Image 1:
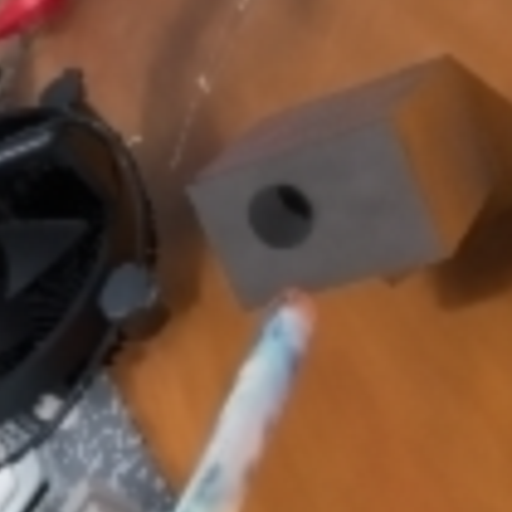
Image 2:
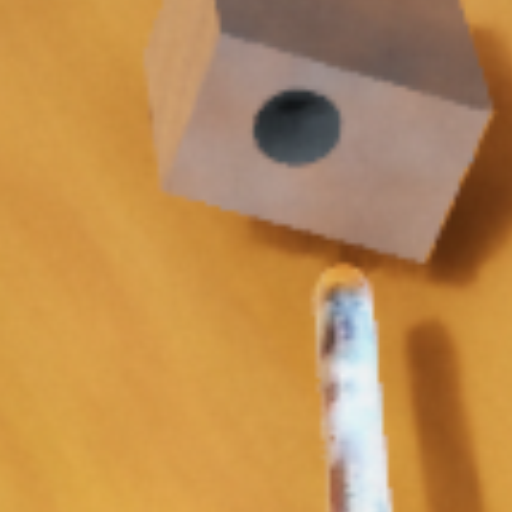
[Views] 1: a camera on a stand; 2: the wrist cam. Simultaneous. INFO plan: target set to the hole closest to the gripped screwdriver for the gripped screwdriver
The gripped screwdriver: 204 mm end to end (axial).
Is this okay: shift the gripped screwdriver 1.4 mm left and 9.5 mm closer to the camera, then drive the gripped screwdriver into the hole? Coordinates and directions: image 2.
Not yet. Tilt the gripped screwdriver's back end 3° right and 13° closer to the camera, pivoting on its leading end. Then make that move, and push it straight in.
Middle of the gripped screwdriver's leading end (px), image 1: (295, 305)
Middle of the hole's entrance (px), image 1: (280, 216)
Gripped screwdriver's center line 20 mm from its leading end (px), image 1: (266, 397)
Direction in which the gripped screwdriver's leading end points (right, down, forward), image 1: [0.32, -0.60, 0.73]
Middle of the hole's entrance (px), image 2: (297, 128)
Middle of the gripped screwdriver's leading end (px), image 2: (340, 280)
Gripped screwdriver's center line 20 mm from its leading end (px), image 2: (358, 410)
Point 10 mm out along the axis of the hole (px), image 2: (306, 172)
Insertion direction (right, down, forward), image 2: [-0.10, -0.71, 0.69]
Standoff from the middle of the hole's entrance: 18.6 mm
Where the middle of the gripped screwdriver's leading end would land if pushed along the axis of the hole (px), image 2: (323, 195)
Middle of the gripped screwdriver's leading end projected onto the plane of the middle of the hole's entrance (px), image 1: (337, 252)
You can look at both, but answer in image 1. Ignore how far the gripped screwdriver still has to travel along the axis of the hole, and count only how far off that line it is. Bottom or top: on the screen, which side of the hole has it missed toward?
bottom
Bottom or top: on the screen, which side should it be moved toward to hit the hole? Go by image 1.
top
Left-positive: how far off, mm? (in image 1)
-9.0 mm
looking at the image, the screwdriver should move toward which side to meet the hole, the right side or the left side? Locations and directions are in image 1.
the left side
